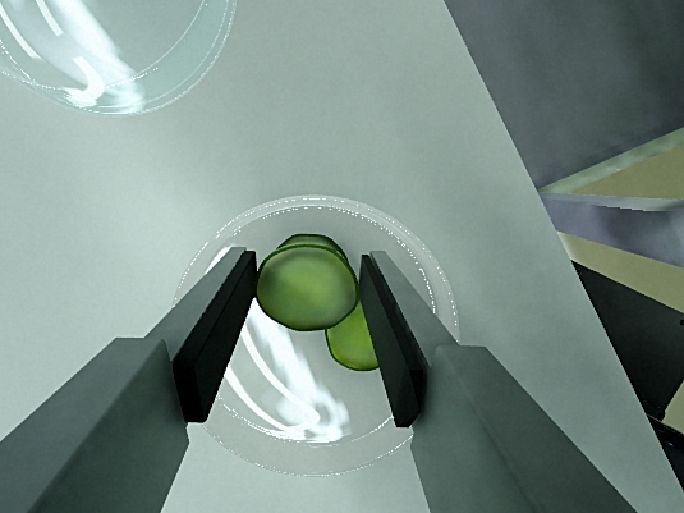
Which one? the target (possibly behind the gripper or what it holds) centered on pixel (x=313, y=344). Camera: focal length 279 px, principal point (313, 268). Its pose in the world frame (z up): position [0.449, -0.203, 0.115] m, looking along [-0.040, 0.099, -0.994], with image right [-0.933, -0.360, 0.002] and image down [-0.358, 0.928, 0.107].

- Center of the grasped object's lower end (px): (308, 285)
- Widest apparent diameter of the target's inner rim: 282 px
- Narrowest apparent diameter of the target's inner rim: 271 px
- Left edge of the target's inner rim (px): (172, 344)
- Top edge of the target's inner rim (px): (313, 199)
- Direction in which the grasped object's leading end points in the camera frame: [0.01, -0.49, 0.87]
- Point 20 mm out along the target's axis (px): (314, 370)
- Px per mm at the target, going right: 2.8
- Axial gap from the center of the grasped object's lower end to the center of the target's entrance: 1.4 cm
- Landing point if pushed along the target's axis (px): (309, 279)
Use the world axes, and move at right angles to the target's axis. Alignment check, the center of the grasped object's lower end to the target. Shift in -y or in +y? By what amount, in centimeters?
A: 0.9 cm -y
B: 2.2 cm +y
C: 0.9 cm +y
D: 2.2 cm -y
B
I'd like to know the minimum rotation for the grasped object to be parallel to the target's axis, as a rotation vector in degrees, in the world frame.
[22, 8, 0]
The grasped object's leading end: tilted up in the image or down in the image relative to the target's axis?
Up
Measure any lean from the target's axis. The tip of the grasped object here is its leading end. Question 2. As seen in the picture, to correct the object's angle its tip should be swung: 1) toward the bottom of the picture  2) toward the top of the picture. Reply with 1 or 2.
1
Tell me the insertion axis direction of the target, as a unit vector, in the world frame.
[0.00, 0.00, -1.00]
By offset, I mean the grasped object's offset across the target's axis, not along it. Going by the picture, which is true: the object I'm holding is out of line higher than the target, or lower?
higher
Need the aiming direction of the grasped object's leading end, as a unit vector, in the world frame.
[0.13, -0.37, -0.92]
